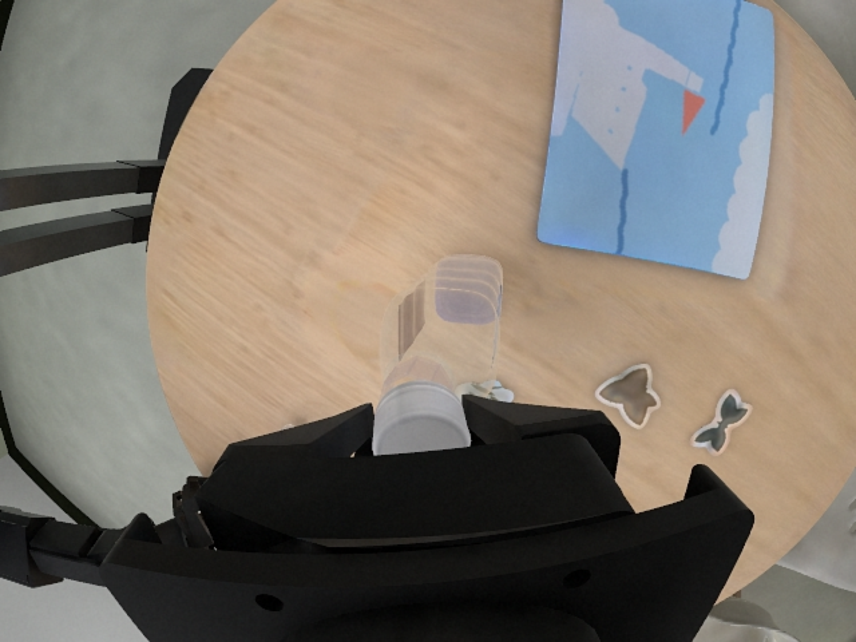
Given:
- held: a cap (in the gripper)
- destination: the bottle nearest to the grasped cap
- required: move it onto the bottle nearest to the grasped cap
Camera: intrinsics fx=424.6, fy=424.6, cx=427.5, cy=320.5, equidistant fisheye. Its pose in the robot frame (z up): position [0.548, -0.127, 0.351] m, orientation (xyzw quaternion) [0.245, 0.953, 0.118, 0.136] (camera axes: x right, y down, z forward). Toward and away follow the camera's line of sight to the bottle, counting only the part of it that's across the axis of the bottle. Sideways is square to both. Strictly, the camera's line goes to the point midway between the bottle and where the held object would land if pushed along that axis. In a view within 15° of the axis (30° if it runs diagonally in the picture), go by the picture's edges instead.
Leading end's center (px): (419, 414)
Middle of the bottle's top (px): (411, 405)
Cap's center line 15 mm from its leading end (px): (421, 440)
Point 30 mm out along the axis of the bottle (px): (389, 448)
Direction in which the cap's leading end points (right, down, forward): [-0.07, -0.39, 0.92]
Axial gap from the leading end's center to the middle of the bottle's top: 6.0 mm
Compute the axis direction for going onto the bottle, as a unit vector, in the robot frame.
[0.00, 0.00, -1.00]
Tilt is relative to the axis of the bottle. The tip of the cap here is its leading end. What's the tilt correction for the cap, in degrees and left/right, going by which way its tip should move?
16.4° right
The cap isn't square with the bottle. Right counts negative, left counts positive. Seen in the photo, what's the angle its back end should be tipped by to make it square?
16.4°
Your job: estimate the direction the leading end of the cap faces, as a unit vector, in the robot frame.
[0.18, -0.22, -0.96]
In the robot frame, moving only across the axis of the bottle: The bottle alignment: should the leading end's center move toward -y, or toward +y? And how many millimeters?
-y, 2.4 mm
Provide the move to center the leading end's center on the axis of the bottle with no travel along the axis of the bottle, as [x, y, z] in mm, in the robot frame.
[3.7, -2.4, 0.0]
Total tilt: 16.4°
